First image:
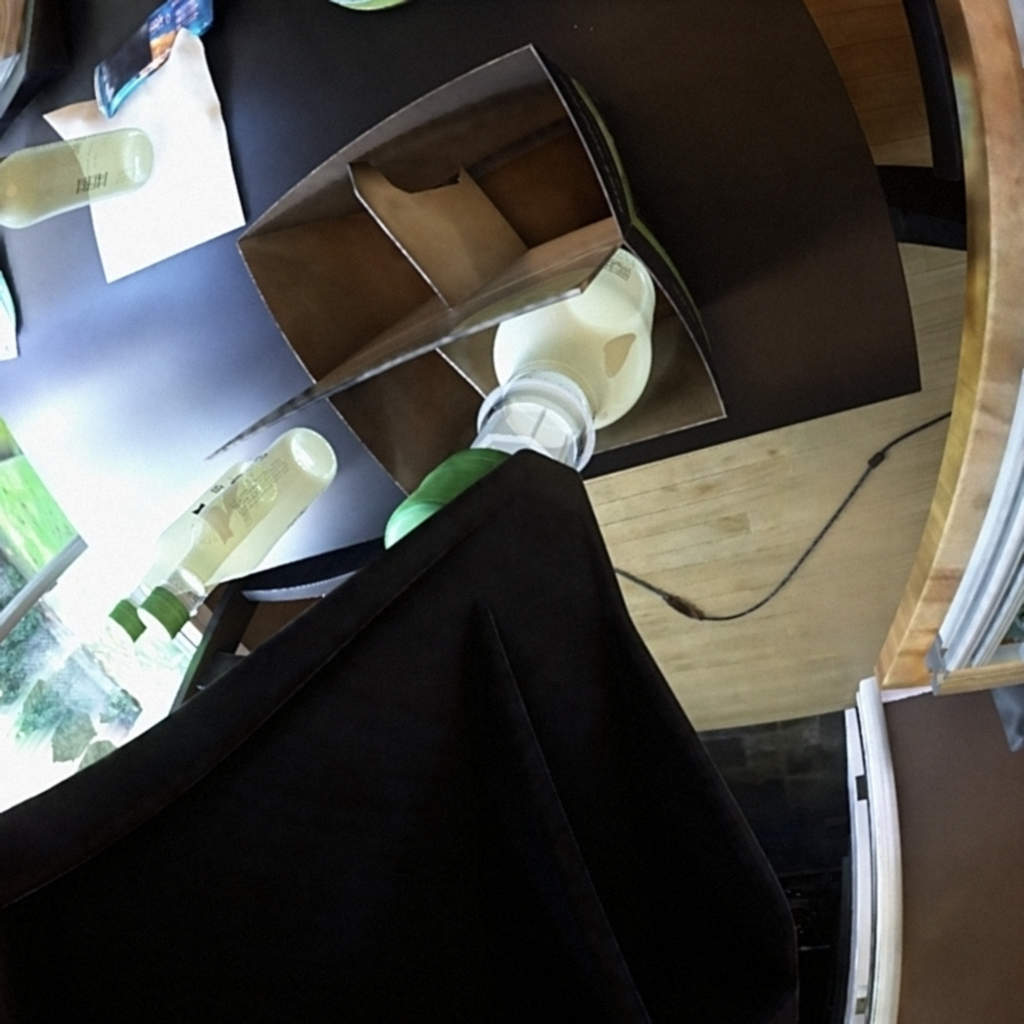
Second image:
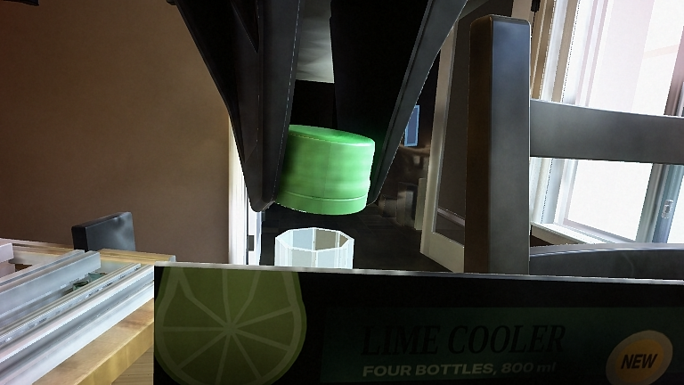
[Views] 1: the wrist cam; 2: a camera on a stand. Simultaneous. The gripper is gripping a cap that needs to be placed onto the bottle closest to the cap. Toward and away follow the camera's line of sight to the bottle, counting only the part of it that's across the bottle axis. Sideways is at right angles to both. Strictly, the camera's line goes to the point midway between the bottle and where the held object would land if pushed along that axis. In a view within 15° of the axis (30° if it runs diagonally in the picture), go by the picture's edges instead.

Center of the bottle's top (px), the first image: [513, 479]
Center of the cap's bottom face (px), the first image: [496, 513]
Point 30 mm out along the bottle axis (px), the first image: [459, 591]
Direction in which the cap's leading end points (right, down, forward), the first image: [0.39, -0.53, 0.76]
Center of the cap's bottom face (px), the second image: [316, 196]
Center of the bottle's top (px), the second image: [315, 238]
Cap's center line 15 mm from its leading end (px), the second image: [324, 138]
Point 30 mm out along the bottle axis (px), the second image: [320, 122]
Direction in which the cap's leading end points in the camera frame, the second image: [-0.15, 0.95, 0.27]
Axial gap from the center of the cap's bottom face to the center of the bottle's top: 11.2 mm
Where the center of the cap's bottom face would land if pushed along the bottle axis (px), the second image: [314, 238]
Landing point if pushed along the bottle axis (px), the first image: [513, 478]

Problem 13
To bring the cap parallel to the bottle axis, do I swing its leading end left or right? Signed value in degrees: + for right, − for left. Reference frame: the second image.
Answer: 5

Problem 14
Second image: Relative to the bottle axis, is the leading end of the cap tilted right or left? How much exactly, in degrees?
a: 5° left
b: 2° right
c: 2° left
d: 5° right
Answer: a

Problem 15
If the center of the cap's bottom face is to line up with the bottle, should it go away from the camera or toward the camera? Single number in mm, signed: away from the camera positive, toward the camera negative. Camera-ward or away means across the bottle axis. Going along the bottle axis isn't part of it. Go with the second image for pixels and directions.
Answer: 0.2

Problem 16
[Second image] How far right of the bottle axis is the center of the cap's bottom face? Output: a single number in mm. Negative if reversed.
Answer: -0.1

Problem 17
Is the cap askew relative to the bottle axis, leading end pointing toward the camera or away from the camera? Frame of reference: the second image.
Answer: Away

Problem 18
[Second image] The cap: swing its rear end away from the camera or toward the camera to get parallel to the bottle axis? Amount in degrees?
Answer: Away, 6°
